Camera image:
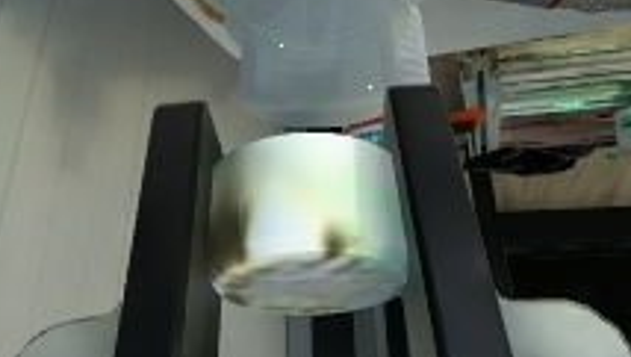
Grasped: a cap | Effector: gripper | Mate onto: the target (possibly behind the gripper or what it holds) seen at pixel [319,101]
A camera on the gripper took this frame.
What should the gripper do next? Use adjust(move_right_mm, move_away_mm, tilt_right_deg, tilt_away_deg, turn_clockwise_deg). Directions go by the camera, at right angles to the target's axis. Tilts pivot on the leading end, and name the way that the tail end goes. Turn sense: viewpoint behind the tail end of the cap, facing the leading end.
adjust(2.2, -1.6, -1, 12, 0)
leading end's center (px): (306, 182)
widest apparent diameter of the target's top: 160 px
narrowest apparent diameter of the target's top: 61 px
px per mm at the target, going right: 6.7
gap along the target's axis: 11.7 mm
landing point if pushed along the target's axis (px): (304, 105)
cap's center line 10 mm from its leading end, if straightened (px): (307, 258)
